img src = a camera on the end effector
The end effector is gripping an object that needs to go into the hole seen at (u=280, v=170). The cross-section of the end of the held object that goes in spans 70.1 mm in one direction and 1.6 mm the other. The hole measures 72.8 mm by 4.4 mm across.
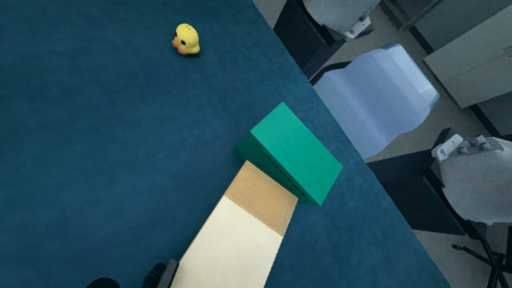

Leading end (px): (273, 179)
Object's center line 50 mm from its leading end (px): (248, 224)
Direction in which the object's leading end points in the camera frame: [0.49, -0.70, 0.52]
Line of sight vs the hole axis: 63°
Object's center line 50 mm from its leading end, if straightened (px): (241, 218)
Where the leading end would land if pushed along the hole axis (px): (277, 174)
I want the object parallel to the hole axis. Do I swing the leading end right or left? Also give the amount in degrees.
Right, 10°
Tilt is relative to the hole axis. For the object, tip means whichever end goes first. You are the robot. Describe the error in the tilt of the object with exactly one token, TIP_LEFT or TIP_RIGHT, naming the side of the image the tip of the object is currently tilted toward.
TIP_LEFT
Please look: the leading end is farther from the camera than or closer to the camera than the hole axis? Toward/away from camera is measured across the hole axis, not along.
Farther
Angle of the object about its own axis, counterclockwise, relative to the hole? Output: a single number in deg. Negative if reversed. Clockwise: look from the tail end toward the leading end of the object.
1
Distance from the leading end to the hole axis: 12 mm
